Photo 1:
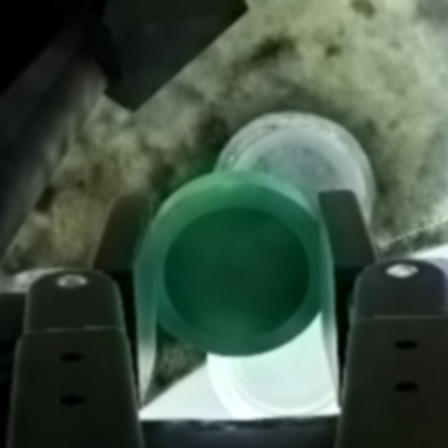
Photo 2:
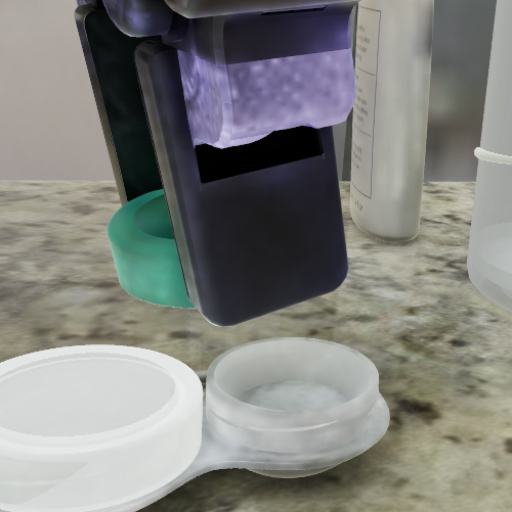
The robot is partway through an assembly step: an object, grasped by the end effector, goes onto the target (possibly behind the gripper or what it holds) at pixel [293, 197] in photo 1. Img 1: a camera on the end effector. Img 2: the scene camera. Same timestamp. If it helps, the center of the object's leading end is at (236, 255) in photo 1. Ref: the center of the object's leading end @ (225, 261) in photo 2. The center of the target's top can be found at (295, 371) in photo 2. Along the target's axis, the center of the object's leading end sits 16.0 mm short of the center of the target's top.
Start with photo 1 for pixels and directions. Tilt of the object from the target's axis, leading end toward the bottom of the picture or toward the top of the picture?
Up
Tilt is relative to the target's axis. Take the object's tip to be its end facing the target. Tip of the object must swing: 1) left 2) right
2
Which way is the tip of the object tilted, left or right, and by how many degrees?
Left, 2 degrees
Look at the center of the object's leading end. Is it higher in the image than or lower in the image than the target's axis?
Lower
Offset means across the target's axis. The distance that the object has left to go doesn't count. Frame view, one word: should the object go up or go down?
up
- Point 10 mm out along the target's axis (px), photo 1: (295, 203)
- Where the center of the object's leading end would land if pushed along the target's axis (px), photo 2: (222, 352)
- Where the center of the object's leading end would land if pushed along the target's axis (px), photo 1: (237, 241)
